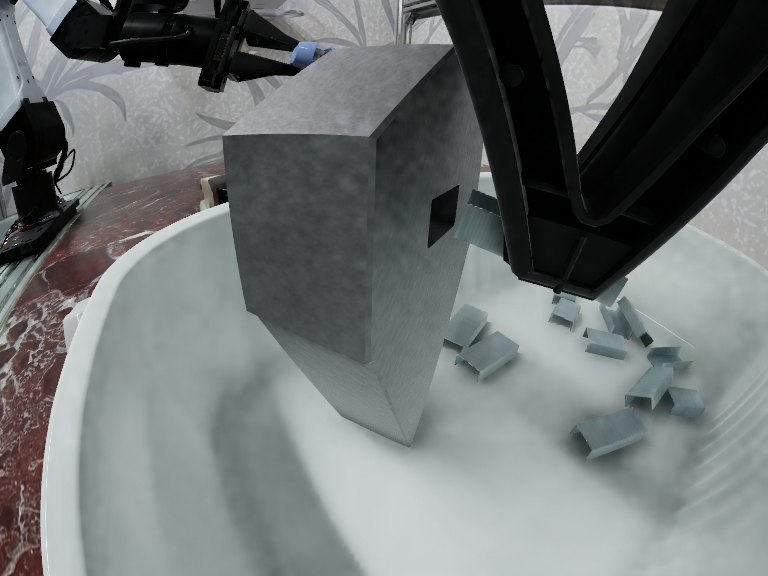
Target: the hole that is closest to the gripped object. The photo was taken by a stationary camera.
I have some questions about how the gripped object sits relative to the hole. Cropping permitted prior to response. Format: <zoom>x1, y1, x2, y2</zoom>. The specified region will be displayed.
<zoom>390, 150, 530, 290</zoom>
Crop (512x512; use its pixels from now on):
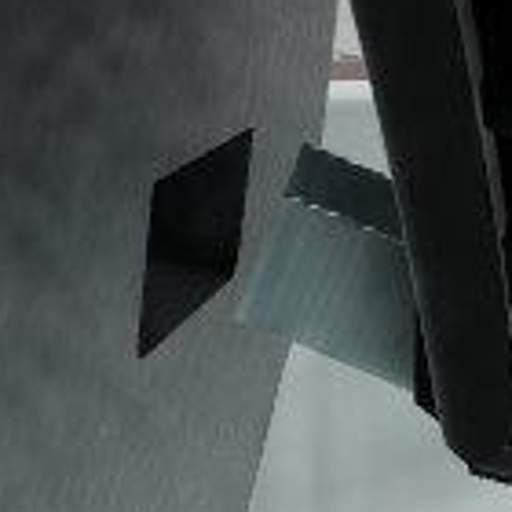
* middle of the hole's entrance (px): [200, 234]
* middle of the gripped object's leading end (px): [271, 223]
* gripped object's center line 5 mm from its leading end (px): [369, 264]
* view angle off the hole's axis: 74°
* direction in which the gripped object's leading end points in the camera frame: [-0.91, -0.39, 0.14]
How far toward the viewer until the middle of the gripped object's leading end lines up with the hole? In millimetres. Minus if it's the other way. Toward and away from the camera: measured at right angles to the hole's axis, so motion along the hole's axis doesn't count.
-3.4
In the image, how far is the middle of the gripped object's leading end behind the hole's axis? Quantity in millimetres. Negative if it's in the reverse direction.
-3.4
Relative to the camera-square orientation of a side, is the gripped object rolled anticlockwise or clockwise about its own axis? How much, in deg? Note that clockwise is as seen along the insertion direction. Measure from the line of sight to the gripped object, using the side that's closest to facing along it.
anticlockwise, 15°
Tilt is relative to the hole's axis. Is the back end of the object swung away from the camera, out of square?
Yes
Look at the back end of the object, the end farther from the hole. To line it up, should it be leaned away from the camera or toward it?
Toward it
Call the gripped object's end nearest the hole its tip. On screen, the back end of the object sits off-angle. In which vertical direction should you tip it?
Up
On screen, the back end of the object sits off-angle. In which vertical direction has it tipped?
Down
